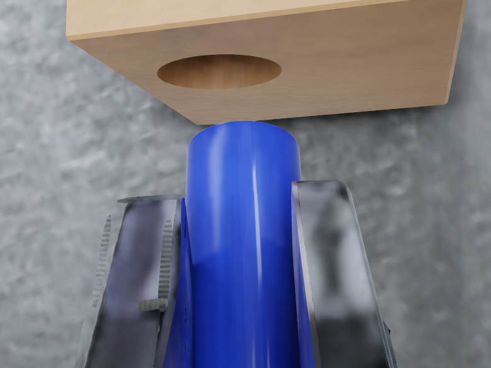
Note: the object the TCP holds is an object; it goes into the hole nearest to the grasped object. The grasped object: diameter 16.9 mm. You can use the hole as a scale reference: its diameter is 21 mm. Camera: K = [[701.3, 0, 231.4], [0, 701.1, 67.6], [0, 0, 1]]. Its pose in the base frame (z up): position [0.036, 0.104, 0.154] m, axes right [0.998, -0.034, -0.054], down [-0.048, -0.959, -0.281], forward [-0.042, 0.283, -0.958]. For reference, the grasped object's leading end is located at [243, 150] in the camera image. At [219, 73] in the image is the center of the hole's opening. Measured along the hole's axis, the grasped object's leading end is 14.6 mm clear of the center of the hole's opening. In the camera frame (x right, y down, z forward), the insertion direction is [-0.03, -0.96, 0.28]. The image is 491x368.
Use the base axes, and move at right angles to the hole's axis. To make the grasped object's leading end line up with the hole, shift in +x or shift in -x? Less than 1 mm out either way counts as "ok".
-x

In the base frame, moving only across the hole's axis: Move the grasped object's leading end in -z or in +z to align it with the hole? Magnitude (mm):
-z, 8.2 mm

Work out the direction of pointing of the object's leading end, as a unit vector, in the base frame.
[0.00, 0.93, -0.36]

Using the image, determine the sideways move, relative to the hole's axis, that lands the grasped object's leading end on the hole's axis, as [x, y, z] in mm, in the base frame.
[-3.7, 0.0, -8.2]

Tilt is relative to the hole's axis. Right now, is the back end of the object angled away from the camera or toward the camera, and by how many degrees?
Toward the camera, 21 degrees

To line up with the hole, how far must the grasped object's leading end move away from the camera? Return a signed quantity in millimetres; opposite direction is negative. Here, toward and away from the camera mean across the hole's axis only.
8.4

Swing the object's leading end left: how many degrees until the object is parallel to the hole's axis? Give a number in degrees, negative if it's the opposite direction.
1
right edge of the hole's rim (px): [281, 71]
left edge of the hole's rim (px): [157, 75]
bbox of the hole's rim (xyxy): [156, 54, 281, 89]
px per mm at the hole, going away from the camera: 1.6
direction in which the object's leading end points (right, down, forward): [-0.01, -0.79, 0.61]
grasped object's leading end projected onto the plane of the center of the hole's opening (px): [239, 57]
